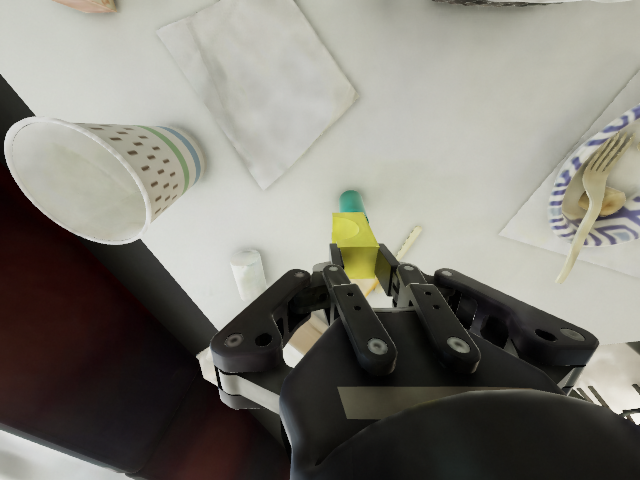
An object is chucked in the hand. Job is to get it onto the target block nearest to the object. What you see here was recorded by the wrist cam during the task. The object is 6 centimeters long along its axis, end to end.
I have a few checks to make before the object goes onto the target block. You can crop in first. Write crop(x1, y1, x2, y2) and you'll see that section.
crop(290, 190, 390, 290)
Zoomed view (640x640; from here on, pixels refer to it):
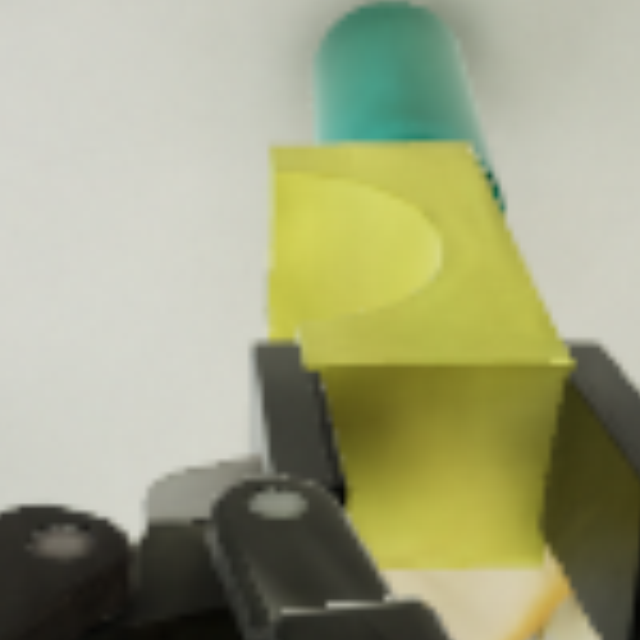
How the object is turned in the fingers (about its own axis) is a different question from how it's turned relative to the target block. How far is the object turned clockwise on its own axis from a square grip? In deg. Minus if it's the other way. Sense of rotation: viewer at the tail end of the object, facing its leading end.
-1
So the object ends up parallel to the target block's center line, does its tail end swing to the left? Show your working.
Leading end at (363, 232)
50 mm back along its center line: (415, 421)
If it were straight, that would be at (386, 429)
The difference has a component of 29.5 px to the right
At about 8.39 px/mm, that's 29.5 / 8.39 = 3.5 mm
Its tail end leans asin(3.5 / 50) = 4° that way, so its leading end points to the left
Answer: Yes
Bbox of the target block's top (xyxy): [317, 137, 506, 303]
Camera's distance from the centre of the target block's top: 21.6 cm
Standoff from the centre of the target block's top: 2.3 mm
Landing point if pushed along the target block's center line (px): (362, 224)
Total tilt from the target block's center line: 4°
